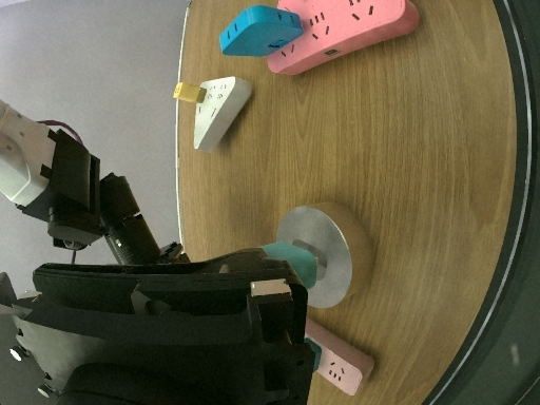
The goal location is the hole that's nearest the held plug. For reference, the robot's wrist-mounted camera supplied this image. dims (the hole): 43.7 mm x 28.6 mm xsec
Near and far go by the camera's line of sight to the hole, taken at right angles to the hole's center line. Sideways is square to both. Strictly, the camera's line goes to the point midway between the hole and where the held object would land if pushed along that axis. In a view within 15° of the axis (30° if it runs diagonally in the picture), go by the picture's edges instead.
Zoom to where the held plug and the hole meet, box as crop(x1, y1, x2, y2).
crop(270, 160, 410, 300)
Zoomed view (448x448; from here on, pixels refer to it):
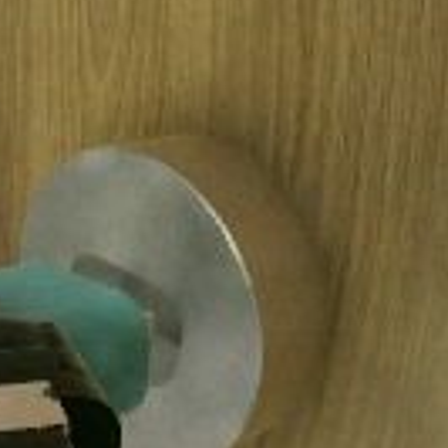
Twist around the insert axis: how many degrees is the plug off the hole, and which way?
6°, counterclockwise
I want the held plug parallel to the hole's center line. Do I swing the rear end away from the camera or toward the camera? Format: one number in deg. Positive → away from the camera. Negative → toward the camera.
-1
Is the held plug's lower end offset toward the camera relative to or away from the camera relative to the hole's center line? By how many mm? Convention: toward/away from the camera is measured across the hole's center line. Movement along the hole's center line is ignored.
Toward, 21.9 mm
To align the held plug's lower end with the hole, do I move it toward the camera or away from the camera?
Away
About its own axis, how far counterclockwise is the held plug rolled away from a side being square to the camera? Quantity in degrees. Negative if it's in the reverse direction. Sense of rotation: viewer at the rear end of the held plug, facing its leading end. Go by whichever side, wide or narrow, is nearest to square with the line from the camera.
-32
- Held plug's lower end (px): (133, 314)
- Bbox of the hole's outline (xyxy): [67, 253, 182, 386]
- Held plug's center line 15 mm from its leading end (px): (85, 331)
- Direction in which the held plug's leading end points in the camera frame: [0.82, -0.11, 0.56]
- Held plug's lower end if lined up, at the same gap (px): (79, 333)
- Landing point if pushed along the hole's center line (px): (173, 298)
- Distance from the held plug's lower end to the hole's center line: 21.9 mm
